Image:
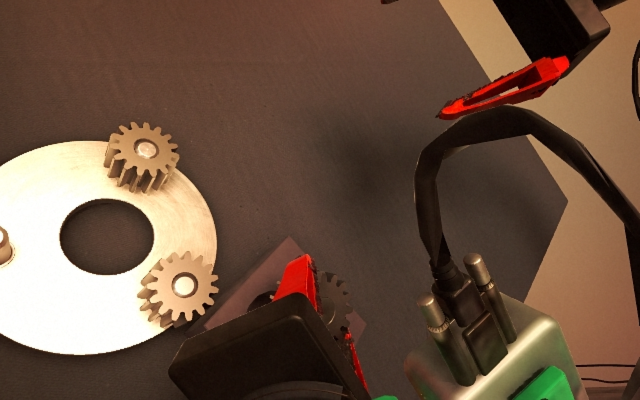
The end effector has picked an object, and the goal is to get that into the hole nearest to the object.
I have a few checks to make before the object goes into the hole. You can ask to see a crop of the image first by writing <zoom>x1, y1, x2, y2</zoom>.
<zoom>200, 210, 370, 380</zoom>
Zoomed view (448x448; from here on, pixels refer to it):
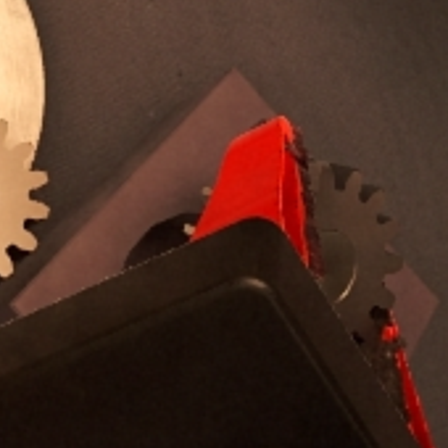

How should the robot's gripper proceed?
Swing the object's tail end 21.1 degrees toward the top of the picture and 6.6 degrees to the far side, pivoting on its leading end. Shift the object 9.1 mm toward the bottom of the picture and 2.2 mm to the near side. Then guide it straight in.

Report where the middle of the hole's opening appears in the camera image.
(201, 306)

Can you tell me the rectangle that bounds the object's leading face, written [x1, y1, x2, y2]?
[179, 152, 336, 339]

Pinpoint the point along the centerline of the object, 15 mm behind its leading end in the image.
(299, 257)

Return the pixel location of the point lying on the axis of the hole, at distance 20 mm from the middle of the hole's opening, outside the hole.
(244, 293)

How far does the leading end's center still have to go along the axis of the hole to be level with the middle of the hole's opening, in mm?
29.2 mm

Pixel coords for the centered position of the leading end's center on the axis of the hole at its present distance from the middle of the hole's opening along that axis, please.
(266, 286)

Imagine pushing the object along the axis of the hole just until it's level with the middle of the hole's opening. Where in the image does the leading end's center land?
(199, 267)
